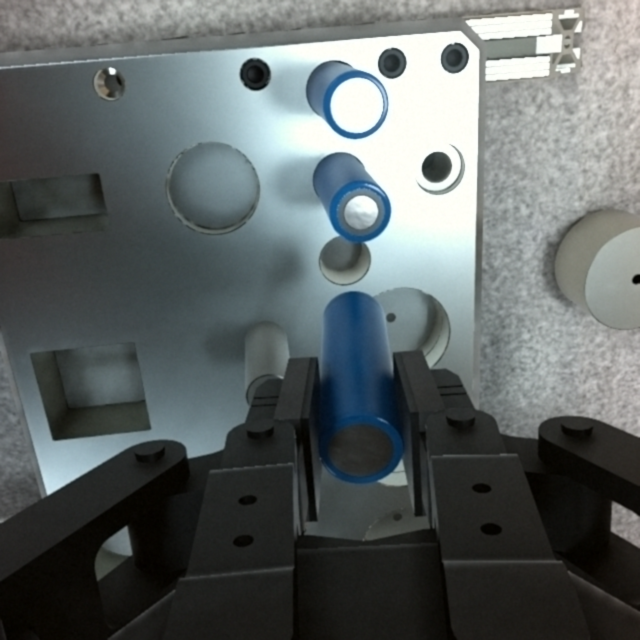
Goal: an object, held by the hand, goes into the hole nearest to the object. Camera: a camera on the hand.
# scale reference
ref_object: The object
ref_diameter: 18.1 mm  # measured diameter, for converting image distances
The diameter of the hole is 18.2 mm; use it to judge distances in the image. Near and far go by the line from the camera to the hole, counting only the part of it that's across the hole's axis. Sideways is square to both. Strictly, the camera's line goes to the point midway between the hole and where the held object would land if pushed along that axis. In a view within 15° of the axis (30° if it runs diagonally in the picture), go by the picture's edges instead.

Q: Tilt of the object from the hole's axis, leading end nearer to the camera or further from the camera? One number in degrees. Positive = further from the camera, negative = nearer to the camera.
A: -0.5
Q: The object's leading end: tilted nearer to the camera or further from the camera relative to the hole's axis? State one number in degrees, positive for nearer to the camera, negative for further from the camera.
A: 0.5
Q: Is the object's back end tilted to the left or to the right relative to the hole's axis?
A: left
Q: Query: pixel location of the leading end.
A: (353, 318)
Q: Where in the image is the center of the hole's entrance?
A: (345, 260)
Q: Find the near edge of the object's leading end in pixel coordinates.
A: (342, 291)
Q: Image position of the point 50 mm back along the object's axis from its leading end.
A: (358, 414)
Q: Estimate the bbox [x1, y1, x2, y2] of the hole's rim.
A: [320, 236, 369, 284]
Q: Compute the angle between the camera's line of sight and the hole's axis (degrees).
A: 19.4 deg
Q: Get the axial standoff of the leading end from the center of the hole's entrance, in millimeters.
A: 55 mm
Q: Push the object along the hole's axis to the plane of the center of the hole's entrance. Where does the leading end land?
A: (331, 261)
